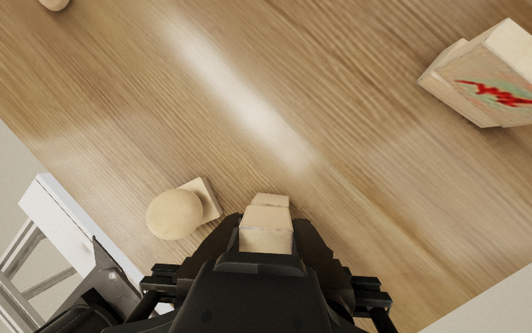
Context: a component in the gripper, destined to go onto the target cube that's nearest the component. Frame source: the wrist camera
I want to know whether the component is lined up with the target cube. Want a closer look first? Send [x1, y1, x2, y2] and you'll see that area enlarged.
[210, 190, 310, 290]
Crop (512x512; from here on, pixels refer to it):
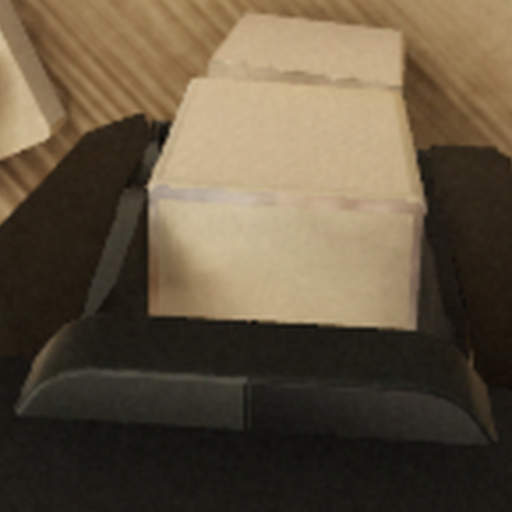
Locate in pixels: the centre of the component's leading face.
[292, 182]
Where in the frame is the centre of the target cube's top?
[296, 163]
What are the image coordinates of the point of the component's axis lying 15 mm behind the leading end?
[288, 244]
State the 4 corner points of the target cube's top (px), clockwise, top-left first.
[206, 59], [405, 84], [387, 268], [193, 238]
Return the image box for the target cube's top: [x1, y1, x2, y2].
[193, 59, 405, 268]
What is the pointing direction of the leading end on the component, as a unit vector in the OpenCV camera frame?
[0.05, -0.15, 0.99]
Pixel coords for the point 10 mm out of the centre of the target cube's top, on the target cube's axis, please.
[287, 194]
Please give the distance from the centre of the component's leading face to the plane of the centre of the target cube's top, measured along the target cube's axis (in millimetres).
5
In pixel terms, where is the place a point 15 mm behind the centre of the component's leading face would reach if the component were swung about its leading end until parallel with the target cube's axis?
[277, 236]
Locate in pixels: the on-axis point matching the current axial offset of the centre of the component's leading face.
[291, 179]
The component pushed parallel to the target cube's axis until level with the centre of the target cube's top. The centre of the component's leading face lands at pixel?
[297, 166]
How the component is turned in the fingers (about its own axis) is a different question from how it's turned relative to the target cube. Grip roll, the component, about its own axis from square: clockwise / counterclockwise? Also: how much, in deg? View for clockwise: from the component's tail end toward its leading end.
2° clockwise
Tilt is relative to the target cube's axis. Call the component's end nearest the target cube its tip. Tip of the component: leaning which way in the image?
Left
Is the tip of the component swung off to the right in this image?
No.
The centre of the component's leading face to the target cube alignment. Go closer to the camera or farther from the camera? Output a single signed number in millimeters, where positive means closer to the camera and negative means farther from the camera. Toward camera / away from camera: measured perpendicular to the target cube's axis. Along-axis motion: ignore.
0
